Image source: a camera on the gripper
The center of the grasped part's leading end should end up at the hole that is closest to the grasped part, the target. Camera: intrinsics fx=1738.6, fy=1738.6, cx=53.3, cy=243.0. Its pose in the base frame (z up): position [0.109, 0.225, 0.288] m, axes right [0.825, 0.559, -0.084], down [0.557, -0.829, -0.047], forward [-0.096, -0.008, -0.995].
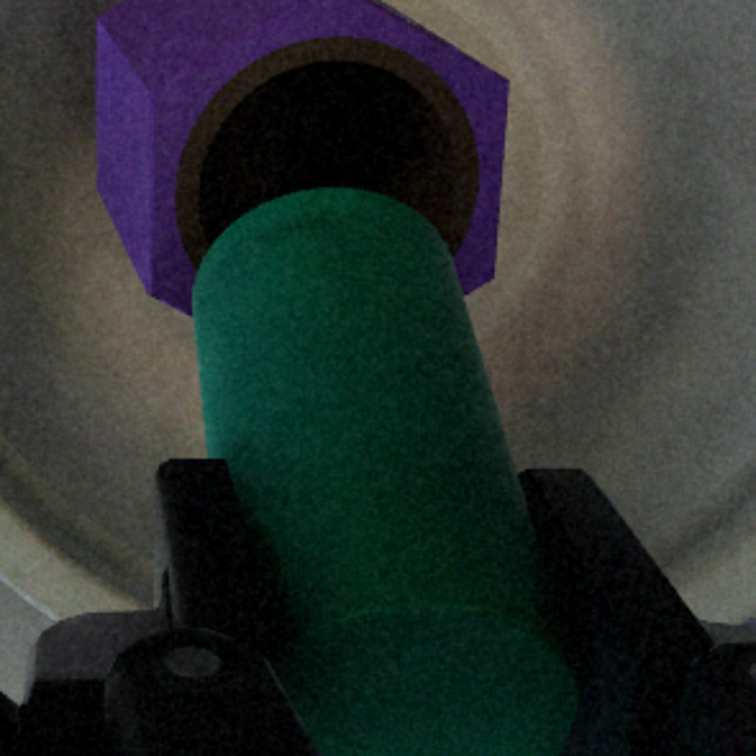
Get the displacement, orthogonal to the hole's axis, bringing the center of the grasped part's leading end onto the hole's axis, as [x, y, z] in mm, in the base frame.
[-3.2, 9.0, 3.1]

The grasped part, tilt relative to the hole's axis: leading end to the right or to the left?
Right

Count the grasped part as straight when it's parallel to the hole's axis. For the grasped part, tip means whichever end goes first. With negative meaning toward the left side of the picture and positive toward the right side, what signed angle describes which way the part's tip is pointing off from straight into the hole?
+6°

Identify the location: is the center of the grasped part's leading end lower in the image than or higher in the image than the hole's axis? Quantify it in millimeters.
Lower, 9.8 mm

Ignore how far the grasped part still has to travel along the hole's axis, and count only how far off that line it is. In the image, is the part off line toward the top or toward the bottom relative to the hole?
Toward the bottom

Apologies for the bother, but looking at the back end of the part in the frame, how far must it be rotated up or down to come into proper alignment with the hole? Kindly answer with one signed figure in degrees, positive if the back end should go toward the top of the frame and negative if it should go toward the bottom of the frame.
+18°

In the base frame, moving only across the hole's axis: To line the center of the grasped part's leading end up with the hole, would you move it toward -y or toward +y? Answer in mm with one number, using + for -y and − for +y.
-9.0

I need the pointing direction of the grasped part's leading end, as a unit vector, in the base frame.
[-0.41, 0.49, -0.77]
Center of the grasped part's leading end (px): (322, 292)
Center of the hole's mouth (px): (328, 189)
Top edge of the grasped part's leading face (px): (335, 184)
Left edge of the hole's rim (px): (198, 194)
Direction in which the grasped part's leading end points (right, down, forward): [0.00, -0.60, 0.80]
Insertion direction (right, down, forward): [-0.11, -0.31, 0.94]
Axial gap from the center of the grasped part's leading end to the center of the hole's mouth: 7.4 mm
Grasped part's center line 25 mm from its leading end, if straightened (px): (387, 378)
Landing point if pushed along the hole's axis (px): (306, 270)
